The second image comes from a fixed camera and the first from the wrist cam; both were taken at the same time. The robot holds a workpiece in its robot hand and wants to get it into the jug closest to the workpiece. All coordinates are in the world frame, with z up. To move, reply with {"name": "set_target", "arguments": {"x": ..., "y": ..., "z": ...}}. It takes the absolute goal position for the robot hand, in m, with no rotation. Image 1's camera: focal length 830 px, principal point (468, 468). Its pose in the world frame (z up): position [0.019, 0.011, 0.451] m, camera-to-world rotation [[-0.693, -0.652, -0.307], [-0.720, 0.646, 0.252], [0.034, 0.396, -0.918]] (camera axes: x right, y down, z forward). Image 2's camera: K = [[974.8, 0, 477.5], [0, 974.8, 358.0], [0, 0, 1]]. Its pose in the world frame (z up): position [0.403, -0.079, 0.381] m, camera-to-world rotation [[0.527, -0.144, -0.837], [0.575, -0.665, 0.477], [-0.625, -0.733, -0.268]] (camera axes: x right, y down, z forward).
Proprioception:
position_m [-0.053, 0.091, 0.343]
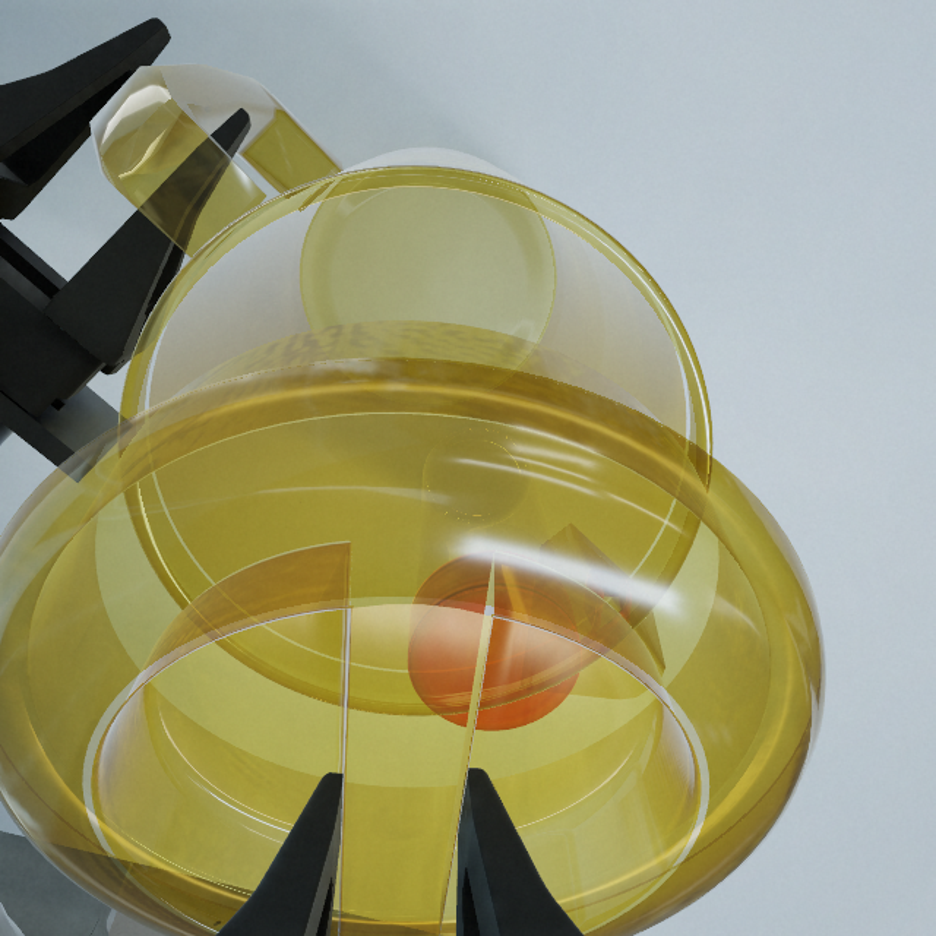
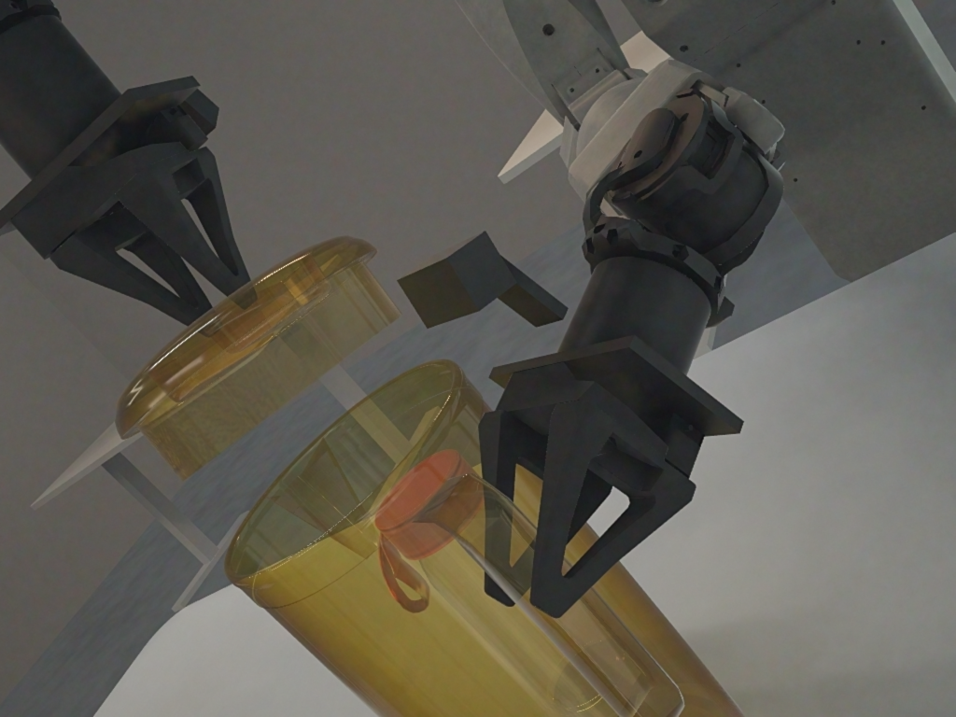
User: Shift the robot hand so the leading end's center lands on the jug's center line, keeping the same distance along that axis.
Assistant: {"name": "set_target", "arguments": {"x": -0.045, "y": 0.082, "z": 0.343}}
